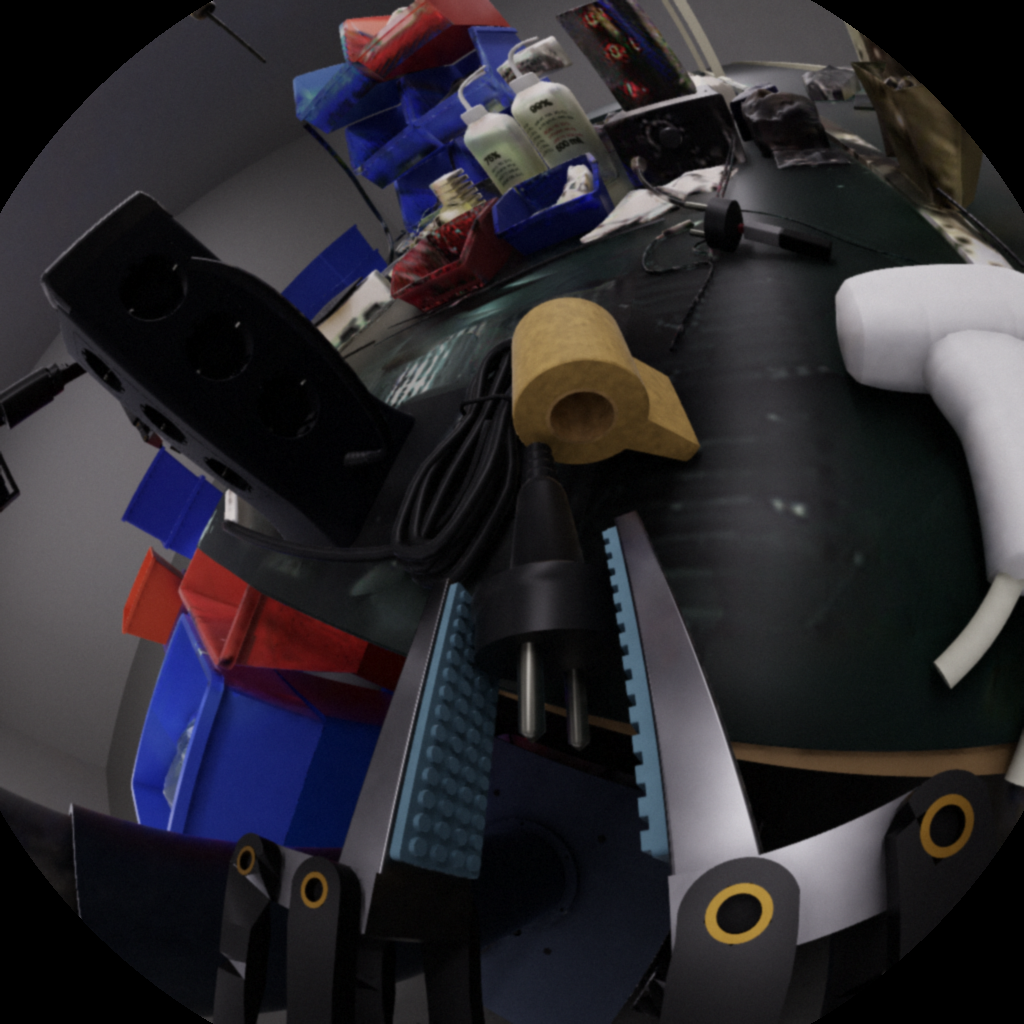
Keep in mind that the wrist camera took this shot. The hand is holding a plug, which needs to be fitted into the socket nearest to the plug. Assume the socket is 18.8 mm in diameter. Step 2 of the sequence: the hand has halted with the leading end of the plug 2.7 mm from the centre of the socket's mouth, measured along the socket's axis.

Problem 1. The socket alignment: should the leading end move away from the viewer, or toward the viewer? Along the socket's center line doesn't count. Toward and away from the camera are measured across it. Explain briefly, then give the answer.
Leading end at (537, 446), socket at (582, 417)
Gap along the axis ≈ 2.7 mm
Pushed straight in, it lands at (536, 440)
Its miss has a component of 17.1 px away from the viewer
Scale that way ≈ 2.49 px/mm
Offset = 17.1 / 2.49 = 6.9 mm
Answer: toward
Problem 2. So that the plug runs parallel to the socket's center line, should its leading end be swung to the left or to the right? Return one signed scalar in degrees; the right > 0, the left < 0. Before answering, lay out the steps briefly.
Leading end at (537, 446)
50 mm back along its center line: (549, 596)
If it were straight, that would be at (546, 603)
The difference has a component of 4.0 px to the right
At about 4.48 px/mm, that's 4.0 / 4.48 = 0.9 mm
Its rear end leans asin(0.9 / 50) = 1° that way, so its leading end points to the left
Answer: 1
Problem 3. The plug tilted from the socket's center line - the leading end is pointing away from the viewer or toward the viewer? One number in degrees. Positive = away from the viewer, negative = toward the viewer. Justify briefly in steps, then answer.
Leading end at (537, 446)
50 mm back along its center line: (549, 596)
If it were straight, that would be at (546, 603)
The difference has a component of 6.4 px toward the viewer
At about 1.85 px/mm, that's 6.4 / 1.85 = 3.5 mm
Its rear end leans asin(3.5 / 50) = 4° that way, so its leading end points away from the viewer
Answer: 4
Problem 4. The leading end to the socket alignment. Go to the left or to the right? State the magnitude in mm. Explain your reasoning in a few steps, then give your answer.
Leading end at (537, 446), socket at (582, 417)
Gap along the axis ≈ 2.7 mm
Pushed straight in, it lands at (536, 440)
Its miss has a component of 48.1 px to the left
Scale that way ≈ 3.38 px/mm
Offset = 48.1 / 3.38 = 14.2 mm
Answer: 14.2 mm right
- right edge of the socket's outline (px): (614, 414)
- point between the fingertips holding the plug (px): (549, 594)
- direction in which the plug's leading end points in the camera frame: [-0.01, -0.76, 0.65]
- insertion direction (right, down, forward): [-0.01, -0.80, 0.60]
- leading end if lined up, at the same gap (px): (583, 423)
